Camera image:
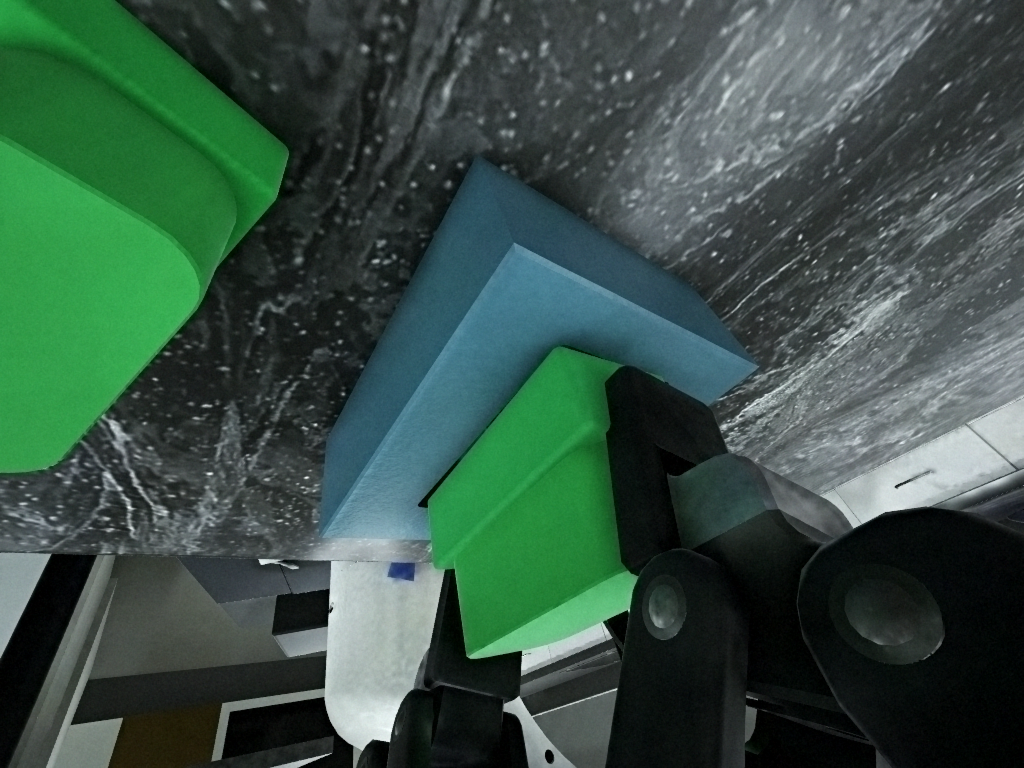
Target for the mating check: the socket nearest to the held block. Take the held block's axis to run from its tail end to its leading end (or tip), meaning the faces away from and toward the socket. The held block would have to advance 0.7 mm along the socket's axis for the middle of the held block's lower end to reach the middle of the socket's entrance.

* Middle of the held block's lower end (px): [532, 445]
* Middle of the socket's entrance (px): [532, 450]
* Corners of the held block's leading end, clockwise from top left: [556, 344], [663, 376], [519, 505], [425, 502]
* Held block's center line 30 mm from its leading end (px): [570, 568]
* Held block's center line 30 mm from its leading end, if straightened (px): [569, 568]
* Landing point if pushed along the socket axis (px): [532, 442]

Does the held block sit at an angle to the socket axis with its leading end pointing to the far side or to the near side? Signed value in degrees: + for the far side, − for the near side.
-1

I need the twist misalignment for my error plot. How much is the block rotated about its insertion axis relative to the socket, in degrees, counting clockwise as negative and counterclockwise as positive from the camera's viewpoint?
3°

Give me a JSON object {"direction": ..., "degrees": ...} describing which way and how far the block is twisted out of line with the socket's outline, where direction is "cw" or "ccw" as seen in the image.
{"direction": "ccw", "degrees": 3}

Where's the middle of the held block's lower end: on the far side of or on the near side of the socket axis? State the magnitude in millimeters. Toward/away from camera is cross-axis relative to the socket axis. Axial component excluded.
Near side, 4 mm

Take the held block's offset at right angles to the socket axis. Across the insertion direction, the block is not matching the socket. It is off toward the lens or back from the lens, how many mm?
Toward the lens, 4 mm.
